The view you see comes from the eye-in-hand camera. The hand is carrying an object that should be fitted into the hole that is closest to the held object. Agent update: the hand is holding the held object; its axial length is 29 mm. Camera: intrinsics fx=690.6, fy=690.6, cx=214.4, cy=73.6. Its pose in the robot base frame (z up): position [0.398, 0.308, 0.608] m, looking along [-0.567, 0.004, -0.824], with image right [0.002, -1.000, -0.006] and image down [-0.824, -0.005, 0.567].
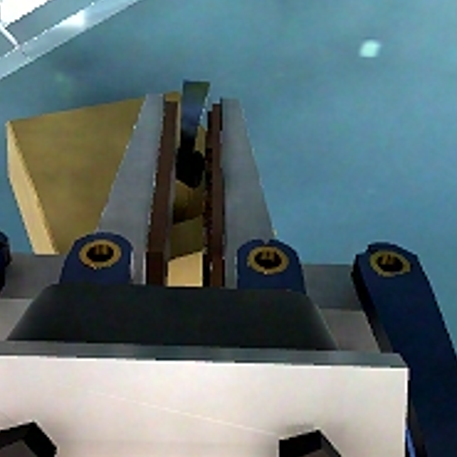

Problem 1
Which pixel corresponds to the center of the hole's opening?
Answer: (178, 202)
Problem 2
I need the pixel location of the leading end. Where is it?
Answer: (188, 177)
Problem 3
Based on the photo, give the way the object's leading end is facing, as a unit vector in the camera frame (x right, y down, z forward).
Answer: [-0.15, 0.84, 0.52]
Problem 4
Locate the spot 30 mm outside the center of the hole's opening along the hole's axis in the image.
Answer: (191, 107)
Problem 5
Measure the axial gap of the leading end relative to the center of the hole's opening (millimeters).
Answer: 9.5
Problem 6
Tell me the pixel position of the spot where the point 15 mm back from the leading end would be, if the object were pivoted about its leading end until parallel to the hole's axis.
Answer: (195, 130)
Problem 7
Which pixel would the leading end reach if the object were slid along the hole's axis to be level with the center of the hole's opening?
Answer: (183, 205)
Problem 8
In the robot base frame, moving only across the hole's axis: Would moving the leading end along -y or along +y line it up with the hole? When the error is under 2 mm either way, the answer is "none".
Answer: none
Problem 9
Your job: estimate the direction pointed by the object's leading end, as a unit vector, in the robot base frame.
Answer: [-0.99, 0.15, 0.05]
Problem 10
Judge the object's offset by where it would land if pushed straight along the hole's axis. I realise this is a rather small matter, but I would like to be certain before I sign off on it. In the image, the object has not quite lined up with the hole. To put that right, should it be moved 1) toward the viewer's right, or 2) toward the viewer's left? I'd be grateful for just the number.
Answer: 2
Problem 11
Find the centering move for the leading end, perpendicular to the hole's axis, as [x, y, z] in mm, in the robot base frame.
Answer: [0.2, 1.5, -1.0]
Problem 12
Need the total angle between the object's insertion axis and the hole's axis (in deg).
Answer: 3
